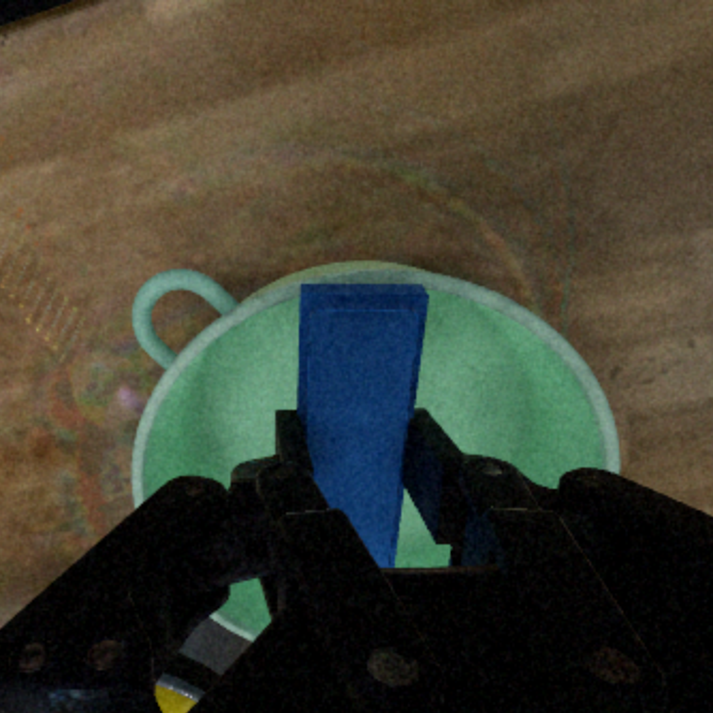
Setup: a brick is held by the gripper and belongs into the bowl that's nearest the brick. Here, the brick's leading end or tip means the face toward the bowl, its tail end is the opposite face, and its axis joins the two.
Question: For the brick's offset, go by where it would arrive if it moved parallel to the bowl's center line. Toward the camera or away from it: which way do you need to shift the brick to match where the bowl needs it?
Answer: Away
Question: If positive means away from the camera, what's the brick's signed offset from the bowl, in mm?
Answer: -28.0 mm
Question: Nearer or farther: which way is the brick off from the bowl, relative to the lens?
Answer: Nearer
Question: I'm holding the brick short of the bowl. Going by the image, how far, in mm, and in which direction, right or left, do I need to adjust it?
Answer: 1.6 mm, right
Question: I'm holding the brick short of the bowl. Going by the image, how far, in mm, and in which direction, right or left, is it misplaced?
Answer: 1.6 mm, left
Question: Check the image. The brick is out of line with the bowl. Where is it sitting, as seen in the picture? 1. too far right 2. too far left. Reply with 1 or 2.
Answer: 2
